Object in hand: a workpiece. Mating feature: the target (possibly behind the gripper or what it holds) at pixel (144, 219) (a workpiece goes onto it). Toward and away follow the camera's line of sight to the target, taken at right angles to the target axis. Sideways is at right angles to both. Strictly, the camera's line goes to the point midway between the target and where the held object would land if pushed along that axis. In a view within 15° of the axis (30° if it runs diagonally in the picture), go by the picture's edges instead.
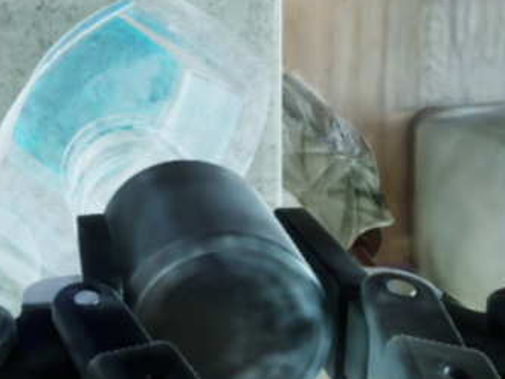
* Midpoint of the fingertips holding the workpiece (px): [186, 244]
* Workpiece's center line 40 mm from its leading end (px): [224, 329]
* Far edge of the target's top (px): [172, 279]
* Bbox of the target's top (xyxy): [77, 154, 211, 284]
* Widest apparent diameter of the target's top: 135 px
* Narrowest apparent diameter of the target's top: 129 px
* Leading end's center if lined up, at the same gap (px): [148, 227]
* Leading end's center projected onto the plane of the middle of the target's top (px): [179, 230]

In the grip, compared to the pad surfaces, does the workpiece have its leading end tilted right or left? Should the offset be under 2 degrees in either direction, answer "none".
none

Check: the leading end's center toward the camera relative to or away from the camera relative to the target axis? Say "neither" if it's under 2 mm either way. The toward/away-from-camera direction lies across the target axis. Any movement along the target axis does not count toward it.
Away

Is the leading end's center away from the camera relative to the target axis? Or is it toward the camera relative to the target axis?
Away

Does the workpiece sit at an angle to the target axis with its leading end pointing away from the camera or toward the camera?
Toward
